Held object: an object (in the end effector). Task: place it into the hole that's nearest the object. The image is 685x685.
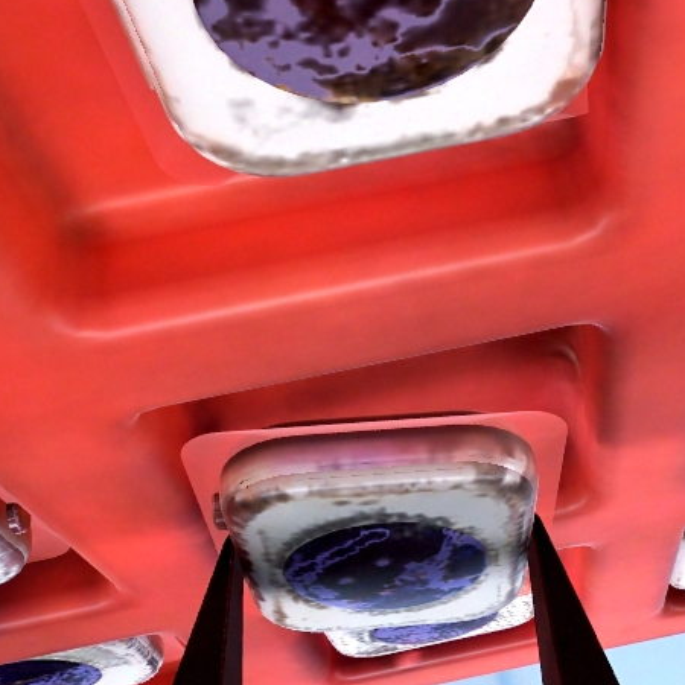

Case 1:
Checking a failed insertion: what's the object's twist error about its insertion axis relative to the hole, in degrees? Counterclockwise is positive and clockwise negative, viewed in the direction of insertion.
-6°
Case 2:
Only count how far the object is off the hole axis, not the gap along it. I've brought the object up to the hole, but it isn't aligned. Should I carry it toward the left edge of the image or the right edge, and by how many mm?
The right edge, 2.6 mm
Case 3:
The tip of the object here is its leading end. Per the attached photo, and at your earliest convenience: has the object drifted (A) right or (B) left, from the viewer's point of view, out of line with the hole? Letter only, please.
B
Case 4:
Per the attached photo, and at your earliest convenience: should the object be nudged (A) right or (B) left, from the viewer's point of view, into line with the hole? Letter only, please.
A
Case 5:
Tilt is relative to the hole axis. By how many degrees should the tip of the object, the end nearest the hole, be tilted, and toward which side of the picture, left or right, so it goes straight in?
6° to the left
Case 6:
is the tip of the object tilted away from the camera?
yes
